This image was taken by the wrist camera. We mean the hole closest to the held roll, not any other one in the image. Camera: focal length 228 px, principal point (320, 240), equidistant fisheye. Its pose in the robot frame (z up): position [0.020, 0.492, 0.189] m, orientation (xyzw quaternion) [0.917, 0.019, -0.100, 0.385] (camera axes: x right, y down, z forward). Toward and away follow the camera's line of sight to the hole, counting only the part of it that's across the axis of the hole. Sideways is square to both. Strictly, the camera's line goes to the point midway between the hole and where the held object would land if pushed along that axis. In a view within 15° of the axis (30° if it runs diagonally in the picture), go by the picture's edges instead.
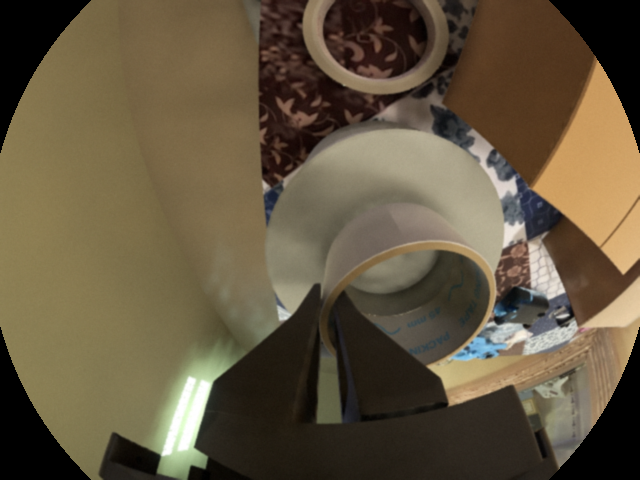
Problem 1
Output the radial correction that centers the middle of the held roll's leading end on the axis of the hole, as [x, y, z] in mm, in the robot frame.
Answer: [2.3, -3.5, 0.9]

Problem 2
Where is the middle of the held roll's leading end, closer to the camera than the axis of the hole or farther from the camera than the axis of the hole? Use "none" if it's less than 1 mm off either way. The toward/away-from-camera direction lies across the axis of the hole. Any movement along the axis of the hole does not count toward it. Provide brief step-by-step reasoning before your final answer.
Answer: Leading end at (395, 270), hole at (395, 268)
Gap along the axis ≈ 7.6 mm
Pushed straight in, it lands at (393, 263)
Its miss has a component of 5.5 px closer to the camera
Scale that way ≈ 1.29 px/mm
Offset = 5.5 / 1.29 = 4.3 mm
Answer: closer

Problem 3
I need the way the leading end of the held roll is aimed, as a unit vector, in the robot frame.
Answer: [-0.11, -0.34, -0.93]

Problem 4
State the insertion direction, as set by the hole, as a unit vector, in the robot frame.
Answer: [-0.12, -0.32, -0.94]

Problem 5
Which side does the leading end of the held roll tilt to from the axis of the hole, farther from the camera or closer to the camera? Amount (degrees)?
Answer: 1° farther

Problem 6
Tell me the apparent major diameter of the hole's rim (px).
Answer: 131

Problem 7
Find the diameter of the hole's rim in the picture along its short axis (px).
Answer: 108

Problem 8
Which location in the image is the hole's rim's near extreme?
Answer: (373, 209)

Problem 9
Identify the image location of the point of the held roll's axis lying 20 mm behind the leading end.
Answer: (402, 291)

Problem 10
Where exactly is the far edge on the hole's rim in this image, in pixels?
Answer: (409, 311)

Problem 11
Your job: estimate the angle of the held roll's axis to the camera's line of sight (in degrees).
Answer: 36

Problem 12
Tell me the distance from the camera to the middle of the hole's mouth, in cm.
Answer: 14.7 cm

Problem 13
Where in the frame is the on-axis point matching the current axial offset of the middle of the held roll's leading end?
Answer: (397, 275)

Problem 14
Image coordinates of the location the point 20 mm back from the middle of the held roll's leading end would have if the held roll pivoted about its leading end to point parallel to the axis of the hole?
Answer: (402, 291)
